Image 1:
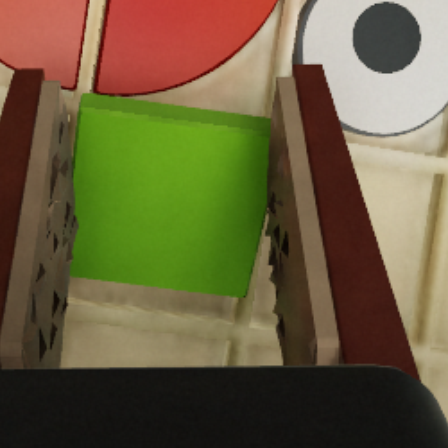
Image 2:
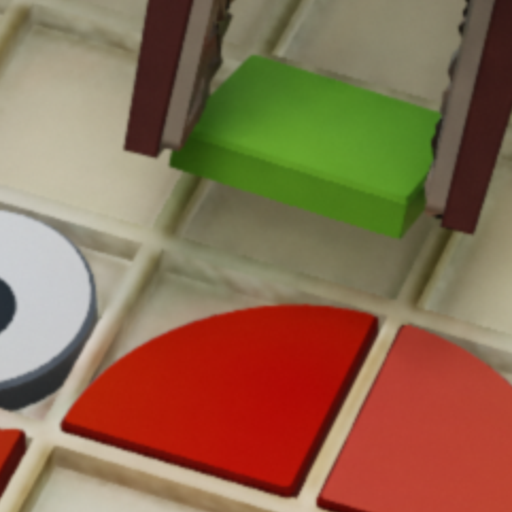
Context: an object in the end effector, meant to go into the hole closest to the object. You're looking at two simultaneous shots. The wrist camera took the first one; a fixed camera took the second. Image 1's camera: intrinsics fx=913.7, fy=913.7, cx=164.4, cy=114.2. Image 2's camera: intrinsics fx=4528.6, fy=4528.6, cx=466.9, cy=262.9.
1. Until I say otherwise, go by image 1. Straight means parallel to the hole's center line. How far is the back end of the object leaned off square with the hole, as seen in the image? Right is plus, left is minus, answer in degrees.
-7°

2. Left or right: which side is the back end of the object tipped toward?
Left

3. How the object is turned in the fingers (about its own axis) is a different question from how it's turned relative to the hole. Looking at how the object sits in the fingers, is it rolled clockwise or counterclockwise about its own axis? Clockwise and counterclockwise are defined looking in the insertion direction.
Clockwise

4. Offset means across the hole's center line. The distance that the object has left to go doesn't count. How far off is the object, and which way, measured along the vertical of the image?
5.5 mm toward the top

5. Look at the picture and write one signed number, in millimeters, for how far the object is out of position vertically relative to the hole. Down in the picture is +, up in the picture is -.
-5.5 mm

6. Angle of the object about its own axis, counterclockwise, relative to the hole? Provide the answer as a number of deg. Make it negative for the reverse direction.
2

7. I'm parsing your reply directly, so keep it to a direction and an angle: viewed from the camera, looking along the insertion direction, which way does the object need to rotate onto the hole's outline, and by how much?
clockwise 2°

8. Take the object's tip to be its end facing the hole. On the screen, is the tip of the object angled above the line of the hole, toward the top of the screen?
Yes

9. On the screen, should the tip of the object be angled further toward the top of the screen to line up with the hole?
No

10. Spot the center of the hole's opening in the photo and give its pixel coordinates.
x=161, y=222

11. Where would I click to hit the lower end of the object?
x=167, y=191

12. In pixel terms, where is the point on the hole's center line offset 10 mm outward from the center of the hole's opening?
x=169, y=233

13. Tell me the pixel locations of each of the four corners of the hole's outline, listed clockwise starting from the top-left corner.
x=85, y=116, x=263, y=144, x=234, y=325, x=56, y=302

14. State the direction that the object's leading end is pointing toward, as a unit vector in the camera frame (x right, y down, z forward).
[0.01, -0.46, 0.89]

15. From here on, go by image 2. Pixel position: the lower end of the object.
x=318, y=162

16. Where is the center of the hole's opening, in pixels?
x=328, y=181

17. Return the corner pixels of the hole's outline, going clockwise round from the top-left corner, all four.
x=263, y=68, x=483, y=130, x=396, y=301, x=169, y=234

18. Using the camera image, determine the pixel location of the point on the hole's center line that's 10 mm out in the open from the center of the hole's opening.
x=327, y=118

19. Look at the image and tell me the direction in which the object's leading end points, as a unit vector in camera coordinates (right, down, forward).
[-0.22, 0.89, 0.40]

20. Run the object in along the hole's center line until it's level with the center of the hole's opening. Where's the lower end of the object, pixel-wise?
x=319, y=218

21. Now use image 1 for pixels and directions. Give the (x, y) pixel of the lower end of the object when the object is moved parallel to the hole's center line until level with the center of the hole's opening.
x=159, y=184
